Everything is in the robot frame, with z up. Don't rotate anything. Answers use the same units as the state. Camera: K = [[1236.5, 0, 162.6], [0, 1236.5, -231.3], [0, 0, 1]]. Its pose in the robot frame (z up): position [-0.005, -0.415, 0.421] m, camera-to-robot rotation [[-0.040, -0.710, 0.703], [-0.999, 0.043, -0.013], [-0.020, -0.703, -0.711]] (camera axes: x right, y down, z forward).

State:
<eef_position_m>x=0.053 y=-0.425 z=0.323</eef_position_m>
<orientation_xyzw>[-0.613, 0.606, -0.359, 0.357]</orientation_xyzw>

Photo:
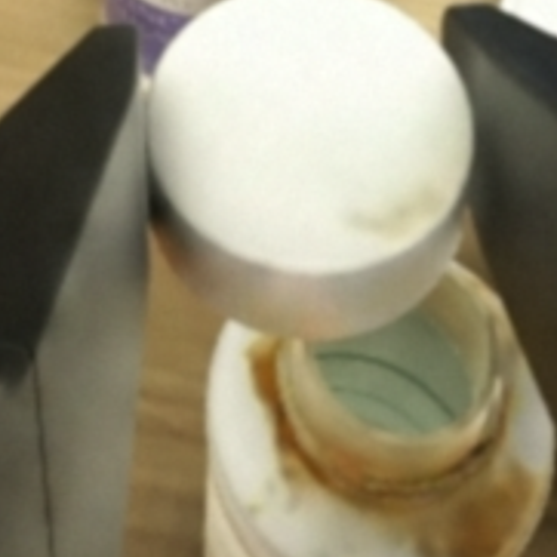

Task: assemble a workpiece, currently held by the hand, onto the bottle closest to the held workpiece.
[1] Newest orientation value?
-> [-0.613, 0.606, -0.359, 0.357]
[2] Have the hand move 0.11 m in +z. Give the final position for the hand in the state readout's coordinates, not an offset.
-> x=0.053 y=-0.425 z=0.433
